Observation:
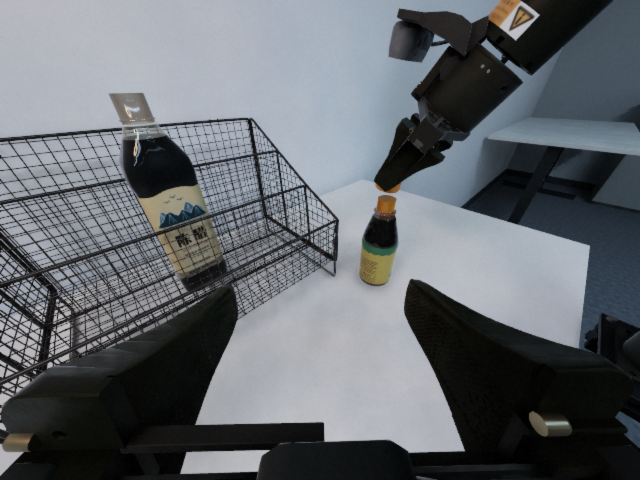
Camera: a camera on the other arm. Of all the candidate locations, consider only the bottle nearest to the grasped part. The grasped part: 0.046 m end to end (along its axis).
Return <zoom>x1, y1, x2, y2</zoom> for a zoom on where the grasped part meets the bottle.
<zoom>340, 140, 440, 240</zoom>
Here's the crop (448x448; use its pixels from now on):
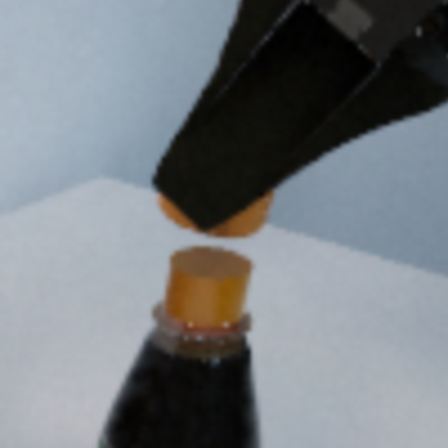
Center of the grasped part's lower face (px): (210, 211)
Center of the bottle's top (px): (211, 262)
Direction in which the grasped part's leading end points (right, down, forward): [-0.10, 0.75, 0.66]
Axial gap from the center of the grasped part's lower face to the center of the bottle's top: 20.3 mm
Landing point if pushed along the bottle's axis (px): (199, 276)
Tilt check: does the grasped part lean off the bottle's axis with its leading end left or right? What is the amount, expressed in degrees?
Left, 8°
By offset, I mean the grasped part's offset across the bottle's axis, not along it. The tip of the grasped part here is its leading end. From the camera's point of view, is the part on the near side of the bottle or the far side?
The near side.
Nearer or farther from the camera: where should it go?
farther
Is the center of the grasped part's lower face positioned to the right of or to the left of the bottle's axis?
Left
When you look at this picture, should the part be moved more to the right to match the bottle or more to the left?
right
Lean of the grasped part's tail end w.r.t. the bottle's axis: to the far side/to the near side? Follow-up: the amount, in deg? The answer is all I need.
Near side, 4°
